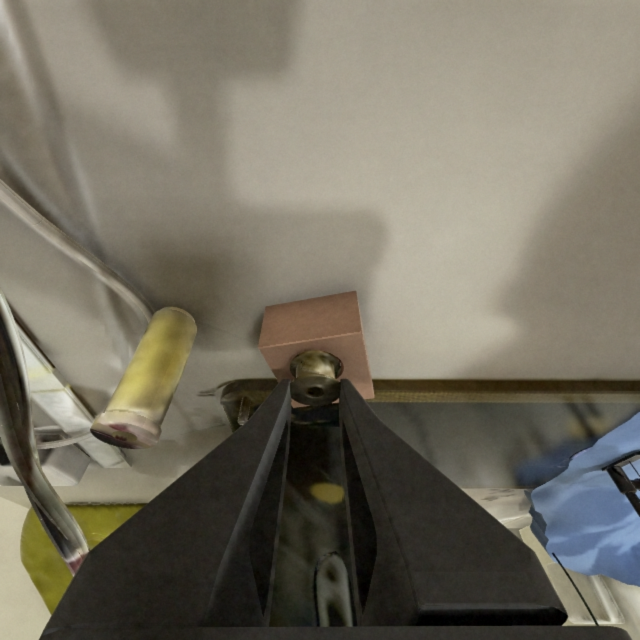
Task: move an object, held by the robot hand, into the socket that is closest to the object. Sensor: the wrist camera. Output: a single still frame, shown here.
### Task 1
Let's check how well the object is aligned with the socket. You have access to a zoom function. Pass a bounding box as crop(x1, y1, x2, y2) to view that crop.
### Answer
crop(240, 300, 360, 420)
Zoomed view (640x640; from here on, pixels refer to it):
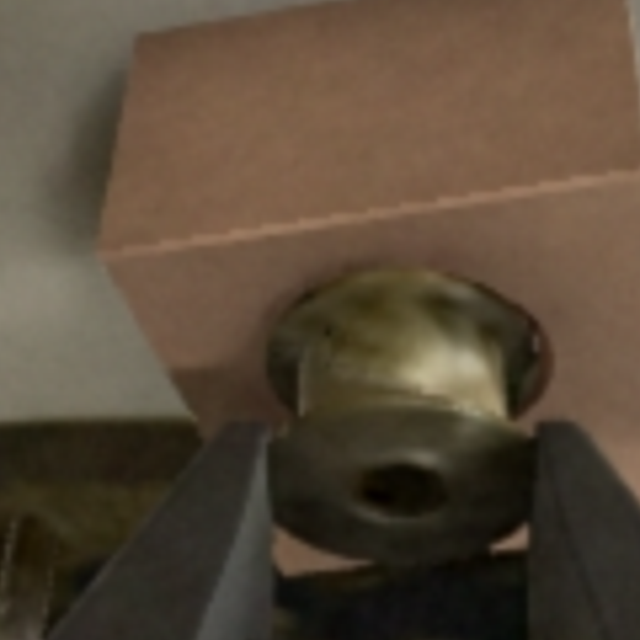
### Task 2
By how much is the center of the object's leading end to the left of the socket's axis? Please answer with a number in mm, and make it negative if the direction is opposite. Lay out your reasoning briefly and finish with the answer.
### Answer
Leading end at (402, 357), socket at (410, 366)
Gap along the axis ≈ 2.7 mm
Pushed straight in, it lands at (402, 327)
Its miss has a component of 8.4 px to the left
Scale that way ≈ 12.95 px/mm
Offset = 8.4 / 12.95 = 0.6 mm
Final answer: 0.6
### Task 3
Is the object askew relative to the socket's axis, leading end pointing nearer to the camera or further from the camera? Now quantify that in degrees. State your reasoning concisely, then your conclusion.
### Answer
Leading end at (402, 357)
10 mm back along its center line: (401, 471)
If it were straight, that would be at (400, 472)
The difference has a component of 1.6 px nearer to the camera
At about 7.78 px/mm, that's 1.6 / 7.78 = 0.2 mm
Its back end leans asin(0.2 / 10) = 1° that way, so its leading end points further from the camera
Final answer: Further, 1°
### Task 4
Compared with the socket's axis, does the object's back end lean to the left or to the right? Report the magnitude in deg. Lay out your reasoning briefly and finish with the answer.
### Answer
Leading end at (402, 357)
10 mm back along its center line: (401, 471)
If it were straight, that would be at (400, 472)
The difference has a component of 0.9 px to the right
At about 14.2 px/mm, that's 0.9 / 14.2 = 0.1 mm
Its back end leans asin(0.1 / 10) = 1° that way, so its leading end points to the left
Final answer: Right, 1°
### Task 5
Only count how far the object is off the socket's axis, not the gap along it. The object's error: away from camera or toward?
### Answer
Toward the camera.
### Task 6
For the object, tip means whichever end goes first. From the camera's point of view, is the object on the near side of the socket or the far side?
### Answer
The near side.
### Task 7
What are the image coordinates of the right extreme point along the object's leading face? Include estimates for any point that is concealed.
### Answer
(538, 357)
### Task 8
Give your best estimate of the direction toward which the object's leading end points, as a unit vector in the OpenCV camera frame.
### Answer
[-0.01, -0.69, 0.72]
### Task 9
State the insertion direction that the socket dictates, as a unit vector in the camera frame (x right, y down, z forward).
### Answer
[0.00, -0.71, 0.71]
